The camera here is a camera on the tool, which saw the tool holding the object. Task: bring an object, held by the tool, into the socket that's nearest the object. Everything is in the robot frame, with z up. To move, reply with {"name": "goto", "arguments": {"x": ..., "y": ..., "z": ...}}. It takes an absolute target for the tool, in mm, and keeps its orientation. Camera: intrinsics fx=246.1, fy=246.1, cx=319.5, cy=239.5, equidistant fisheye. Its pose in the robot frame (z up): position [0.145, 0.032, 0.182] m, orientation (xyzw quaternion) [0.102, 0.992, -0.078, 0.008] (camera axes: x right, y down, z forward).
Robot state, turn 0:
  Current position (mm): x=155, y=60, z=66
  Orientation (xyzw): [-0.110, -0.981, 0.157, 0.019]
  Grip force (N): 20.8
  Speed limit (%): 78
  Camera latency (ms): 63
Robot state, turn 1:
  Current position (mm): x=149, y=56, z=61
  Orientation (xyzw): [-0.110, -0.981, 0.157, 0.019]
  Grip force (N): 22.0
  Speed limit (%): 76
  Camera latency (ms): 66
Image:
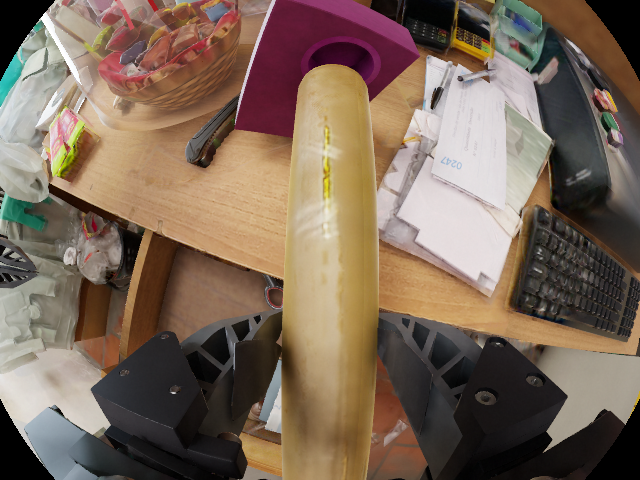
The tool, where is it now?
x=149, y=56, z=61
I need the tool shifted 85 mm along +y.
{"name": "goto", "arguments": {"x": 149, "y": 141, "z": 61}}
